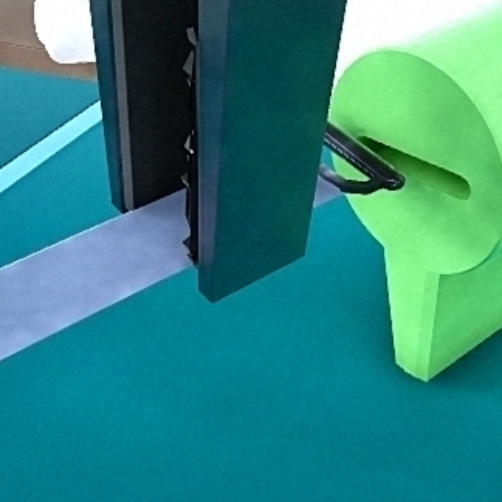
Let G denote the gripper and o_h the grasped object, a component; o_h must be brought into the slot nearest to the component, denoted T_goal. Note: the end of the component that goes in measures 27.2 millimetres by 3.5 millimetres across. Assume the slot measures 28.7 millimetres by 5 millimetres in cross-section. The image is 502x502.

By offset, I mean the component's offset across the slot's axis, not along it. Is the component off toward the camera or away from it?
away

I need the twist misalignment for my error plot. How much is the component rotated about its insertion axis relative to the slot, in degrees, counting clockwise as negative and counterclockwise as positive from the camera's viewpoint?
-13°

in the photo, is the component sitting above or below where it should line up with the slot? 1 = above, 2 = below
1
